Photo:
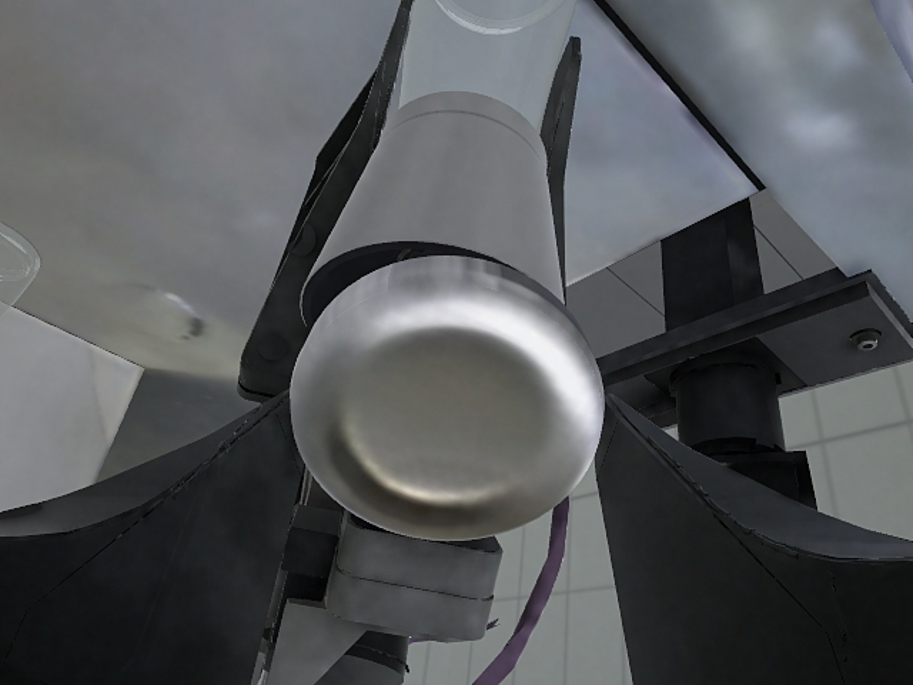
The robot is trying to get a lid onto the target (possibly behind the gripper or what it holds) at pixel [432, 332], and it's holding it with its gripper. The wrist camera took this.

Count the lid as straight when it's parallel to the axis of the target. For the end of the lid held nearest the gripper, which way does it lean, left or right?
right

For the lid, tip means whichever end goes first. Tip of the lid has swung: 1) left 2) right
1

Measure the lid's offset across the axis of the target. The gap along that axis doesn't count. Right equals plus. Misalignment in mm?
5.5 mm

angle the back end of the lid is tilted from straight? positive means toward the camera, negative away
+28°

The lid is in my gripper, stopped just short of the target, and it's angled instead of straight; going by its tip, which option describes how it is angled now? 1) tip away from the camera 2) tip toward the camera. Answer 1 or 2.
1
